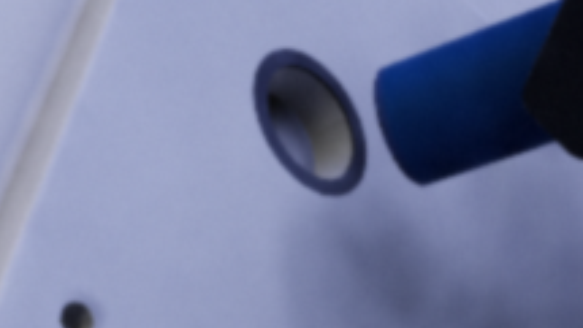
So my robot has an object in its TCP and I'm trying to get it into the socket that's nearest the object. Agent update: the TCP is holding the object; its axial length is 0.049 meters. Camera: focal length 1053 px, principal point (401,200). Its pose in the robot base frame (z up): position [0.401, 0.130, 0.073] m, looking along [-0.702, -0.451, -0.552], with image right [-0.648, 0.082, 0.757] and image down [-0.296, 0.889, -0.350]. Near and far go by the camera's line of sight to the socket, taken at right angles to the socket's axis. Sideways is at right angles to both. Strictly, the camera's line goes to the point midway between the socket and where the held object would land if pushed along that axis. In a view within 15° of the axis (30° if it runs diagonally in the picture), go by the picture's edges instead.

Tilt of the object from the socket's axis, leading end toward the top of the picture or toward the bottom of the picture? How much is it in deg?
up, 7°
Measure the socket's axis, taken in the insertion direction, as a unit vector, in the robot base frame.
[0.00, 0.00, -1.00]
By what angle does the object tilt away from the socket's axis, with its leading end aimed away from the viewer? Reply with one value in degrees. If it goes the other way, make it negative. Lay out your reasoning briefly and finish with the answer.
If it were straight, the object would be seen about 58° from end-on
It's seen about 71° from end-on
Its tail end leans 71 - 58 = 13° away from the viewer, so its leading end points toward the viewer
Final answer: -13
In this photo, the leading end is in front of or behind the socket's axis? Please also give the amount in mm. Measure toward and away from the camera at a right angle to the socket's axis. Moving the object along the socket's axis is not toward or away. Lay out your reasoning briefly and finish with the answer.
Leading end at (401,127), socket at (312,121)
Gap along the axis ≈ 14.6 mm
Pushed straight in, it lands at (320,169)
Its miss has a component of 15.7 px toward the viewer
Scale that way ≈ 4.31 px/mm
Offset = 15.7 / 4.31 = 3.6 mm
Final answer: in front, 3.6 mm
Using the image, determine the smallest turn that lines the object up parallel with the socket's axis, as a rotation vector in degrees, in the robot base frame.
[-2, 14, 0]
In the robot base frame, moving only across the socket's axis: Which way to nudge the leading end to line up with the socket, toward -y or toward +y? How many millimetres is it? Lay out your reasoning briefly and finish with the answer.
Move toward the bottom of the picture ≈ -6.2 mm, along [-0.62, 0.78, 0.00]
Move away from the viewer ≈ 3.6 mm, along [-0.78, -0.62, 0.00]
y: -6.2 × 0.78 + 3.6 × -0.62 = -7.1 mm
Final answer: -y, 7.1 mm
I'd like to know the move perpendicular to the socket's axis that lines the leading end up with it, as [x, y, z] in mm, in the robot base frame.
[1.0, -7.1, 0.0]
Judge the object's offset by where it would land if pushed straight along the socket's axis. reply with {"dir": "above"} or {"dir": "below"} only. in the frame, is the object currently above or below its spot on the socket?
{"dir": "below"}
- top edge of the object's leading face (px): (378,68)
